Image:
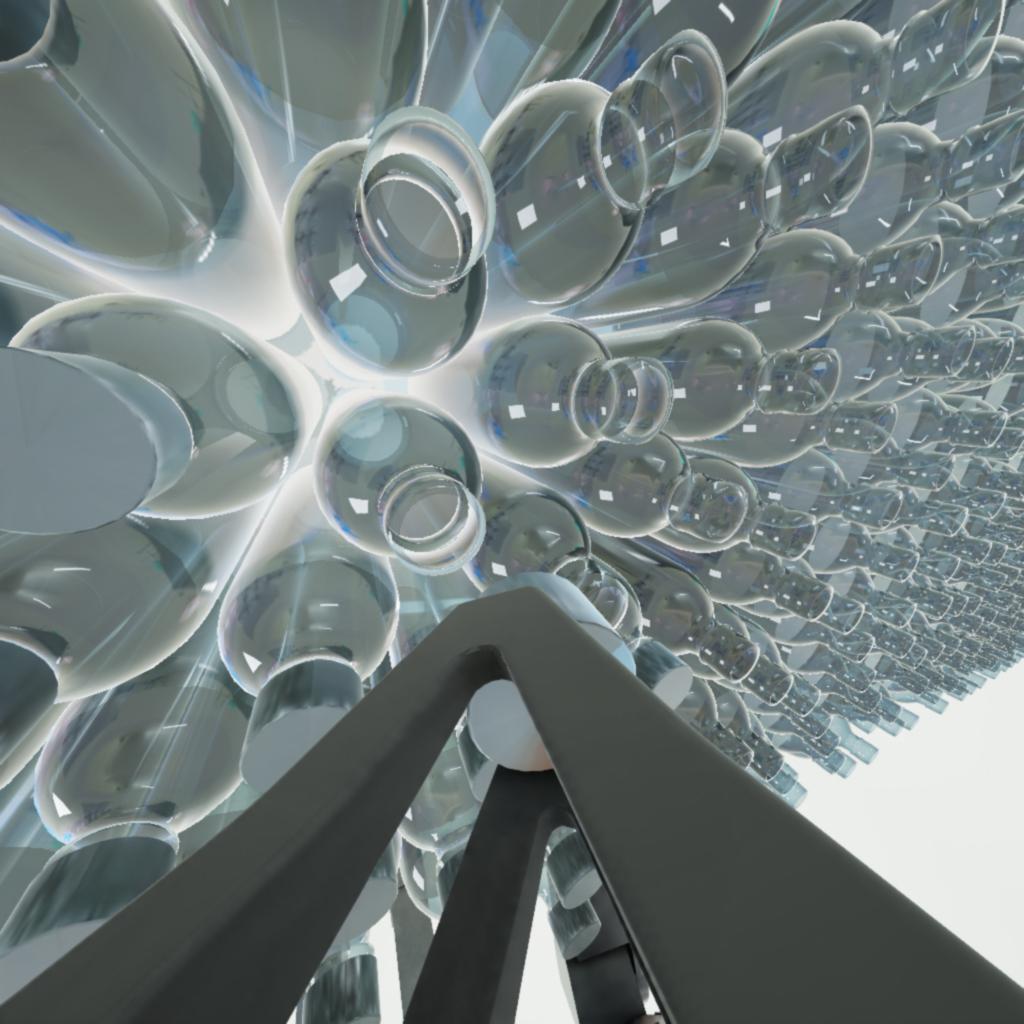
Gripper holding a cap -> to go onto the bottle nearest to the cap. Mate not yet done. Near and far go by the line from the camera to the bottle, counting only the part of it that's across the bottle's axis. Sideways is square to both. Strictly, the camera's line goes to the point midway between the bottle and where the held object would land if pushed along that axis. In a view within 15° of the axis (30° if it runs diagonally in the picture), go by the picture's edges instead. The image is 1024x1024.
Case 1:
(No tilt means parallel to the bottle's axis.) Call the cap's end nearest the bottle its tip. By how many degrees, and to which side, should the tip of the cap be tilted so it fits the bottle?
8° to the left
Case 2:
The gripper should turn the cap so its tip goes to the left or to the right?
So the tip goes to the left.
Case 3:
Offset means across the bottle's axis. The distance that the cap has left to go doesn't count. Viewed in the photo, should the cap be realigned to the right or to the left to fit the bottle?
Left
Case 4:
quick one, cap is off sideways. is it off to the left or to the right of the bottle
to the right
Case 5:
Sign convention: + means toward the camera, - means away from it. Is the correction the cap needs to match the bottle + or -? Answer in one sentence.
The correction is +.
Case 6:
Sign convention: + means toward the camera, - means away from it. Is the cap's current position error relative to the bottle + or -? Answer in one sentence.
The error is -.
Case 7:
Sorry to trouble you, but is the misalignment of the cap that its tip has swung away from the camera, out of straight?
Yes
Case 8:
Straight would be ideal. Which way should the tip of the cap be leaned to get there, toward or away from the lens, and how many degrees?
Toward the lens, 8°
